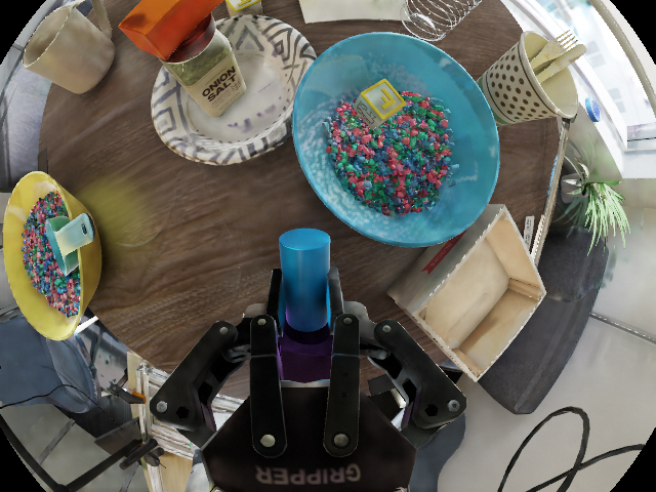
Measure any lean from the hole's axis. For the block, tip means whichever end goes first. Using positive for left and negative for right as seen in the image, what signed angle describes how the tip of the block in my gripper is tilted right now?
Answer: -8.7°
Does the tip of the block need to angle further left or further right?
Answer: Further left
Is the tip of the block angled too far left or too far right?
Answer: Too far right
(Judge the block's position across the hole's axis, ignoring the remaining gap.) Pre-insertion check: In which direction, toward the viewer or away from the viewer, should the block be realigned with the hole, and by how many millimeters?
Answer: Toward the viewer, 6.6 mm
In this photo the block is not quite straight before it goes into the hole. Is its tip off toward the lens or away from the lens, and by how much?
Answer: Away from the lens, 5.1°
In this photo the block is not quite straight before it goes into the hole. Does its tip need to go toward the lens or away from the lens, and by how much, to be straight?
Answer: Toward the lens, 5.1°
